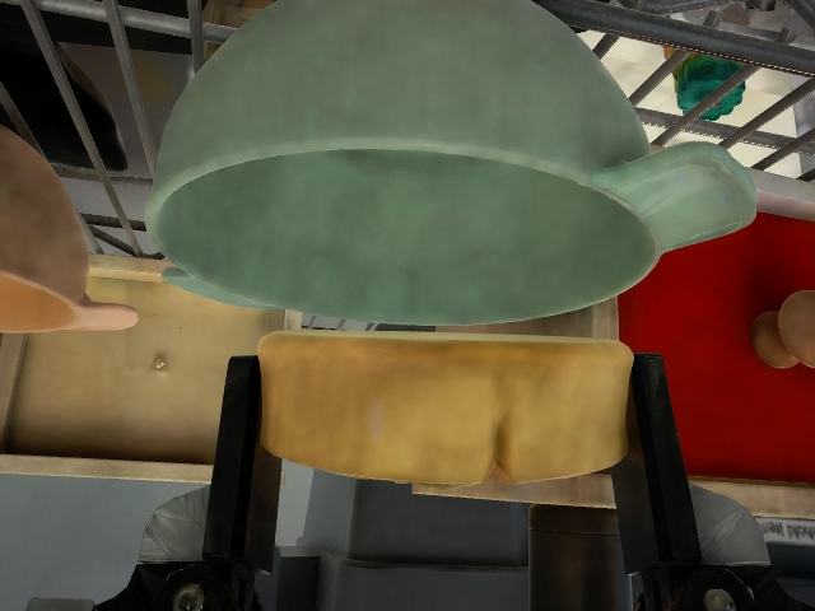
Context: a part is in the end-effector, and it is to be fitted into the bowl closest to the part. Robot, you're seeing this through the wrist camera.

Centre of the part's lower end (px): (443,334)
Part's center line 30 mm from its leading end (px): (439,482)
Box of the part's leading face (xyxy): [262, 329, 629, 342]
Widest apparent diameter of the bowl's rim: 493 px
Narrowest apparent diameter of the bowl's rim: 169 px
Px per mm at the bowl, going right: 4.1
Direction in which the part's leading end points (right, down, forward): [0.03, -1.00, 0.02]
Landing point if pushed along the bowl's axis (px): (446,232)
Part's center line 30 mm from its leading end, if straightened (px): (438,487)
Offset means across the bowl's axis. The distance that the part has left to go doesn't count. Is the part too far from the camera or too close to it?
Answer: Too close to the camera, by 22 mm.
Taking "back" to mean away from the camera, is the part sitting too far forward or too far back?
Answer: too far forward
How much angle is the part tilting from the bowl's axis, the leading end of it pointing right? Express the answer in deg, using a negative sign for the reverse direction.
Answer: -1.0
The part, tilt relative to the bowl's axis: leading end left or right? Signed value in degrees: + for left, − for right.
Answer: 1.0
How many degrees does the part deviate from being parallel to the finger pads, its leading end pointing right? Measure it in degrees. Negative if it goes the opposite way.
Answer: 2.1
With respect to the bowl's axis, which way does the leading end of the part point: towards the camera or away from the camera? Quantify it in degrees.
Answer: Towards, 14.1°
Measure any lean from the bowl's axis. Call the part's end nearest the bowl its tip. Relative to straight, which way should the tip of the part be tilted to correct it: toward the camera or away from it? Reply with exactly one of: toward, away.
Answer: away
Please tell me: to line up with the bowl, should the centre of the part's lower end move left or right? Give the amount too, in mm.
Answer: Left, 10 mm
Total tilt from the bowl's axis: 14.2°
